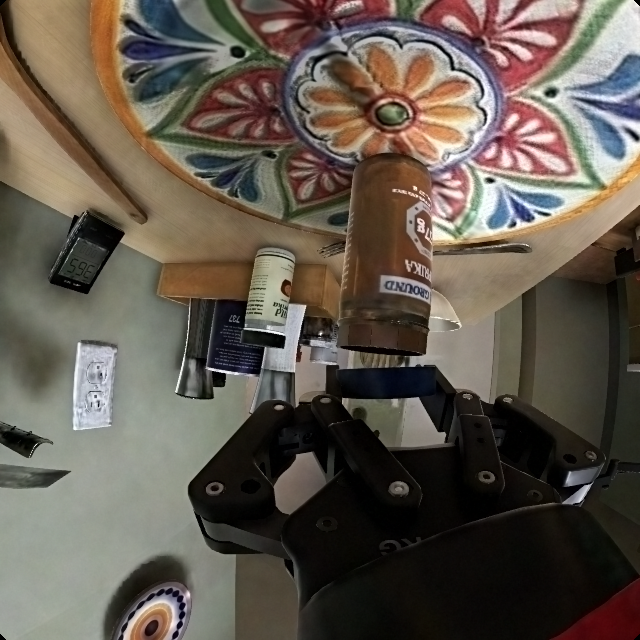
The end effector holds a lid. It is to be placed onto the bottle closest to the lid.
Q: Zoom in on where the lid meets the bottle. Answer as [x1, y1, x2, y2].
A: [290, 260, 480, 450]
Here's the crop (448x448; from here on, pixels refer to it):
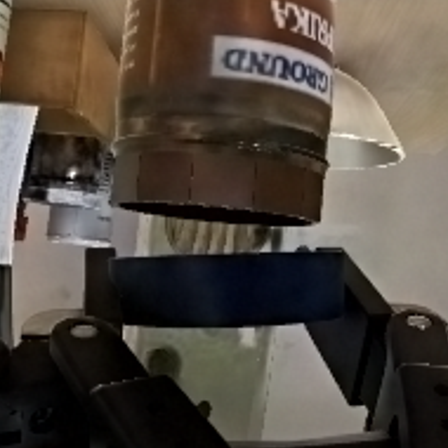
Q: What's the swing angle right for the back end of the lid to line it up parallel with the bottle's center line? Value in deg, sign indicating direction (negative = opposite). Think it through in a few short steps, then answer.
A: Leading end at (226, 256)
10 mm back along its center line: (227, 303)
If it were straight, that would be at (221, 302)
The difference has a component of 5.9 px right
At about 4.65 px/mm, that's 5.9 / 4.65 = 1.3 mm
Its back end leans asin(1.3 / 10) = 7° that way, so its leading end points left
Answer: -7
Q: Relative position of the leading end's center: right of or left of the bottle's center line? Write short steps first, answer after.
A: Leading end at (226, 256), bottle at (214, 216)
Gap along the axis ≈ 8.0 mm
Pushed straight on, it lands at (230, 219)
Its miss has a component of 16.6 px right
Scale that way ≈ 4.68 px/mm
Offset = 16.6 / 4.68 = 3.5 mm
Answer: Right
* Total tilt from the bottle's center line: 7°
